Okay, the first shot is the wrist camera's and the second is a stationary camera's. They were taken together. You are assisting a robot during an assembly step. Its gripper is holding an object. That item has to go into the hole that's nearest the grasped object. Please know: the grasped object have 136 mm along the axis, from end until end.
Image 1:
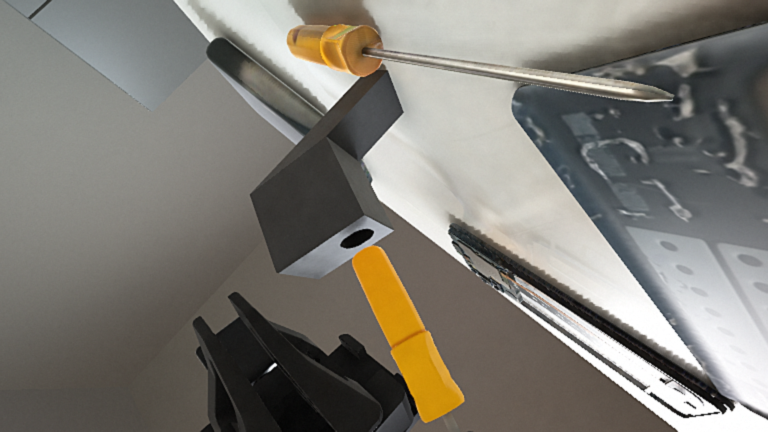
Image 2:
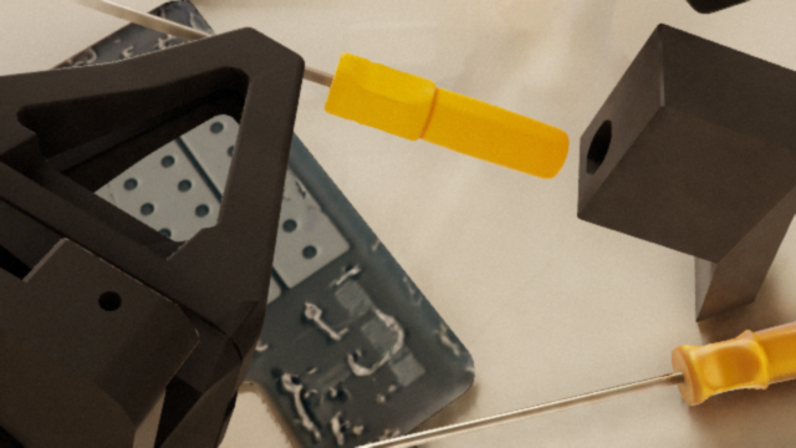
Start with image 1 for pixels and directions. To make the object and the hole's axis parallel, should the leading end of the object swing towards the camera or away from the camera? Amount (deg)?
0°
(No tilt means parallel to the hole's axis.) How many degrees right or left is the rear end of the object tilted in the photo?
2° right.
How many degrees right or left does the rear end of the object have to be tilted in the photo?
2° left.
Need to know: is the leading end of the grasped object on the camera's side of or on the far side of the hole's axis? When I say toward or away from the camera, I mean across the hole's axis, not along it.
camera's side
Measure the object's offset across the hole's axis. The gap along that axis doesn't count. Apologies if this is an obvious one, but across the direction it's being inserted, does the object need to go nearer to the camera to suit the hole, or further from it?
further
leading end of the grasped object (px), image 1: x=365, y=252
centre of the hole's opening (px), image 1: x=357, y=238
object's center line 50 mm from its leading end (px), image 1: x=442, y=406
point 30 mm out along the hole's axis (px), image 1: x=394, y=319
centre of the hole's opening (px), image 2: x=598, y=147
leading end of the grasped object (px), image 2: x=562, y=157
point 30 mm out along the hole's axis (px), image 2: x=468, y=103
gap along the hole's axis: 7.4 mm
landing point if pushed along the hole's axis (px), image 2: x=594, y=168
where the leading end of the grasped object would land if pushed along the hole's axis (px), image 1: x=356, y=233
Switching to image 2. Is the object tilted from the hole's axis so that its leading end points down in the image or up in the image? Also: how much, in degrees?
0°
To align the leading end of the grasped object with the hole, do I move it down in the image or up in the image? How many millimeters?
up, 4.4 mm
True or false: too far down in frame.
True
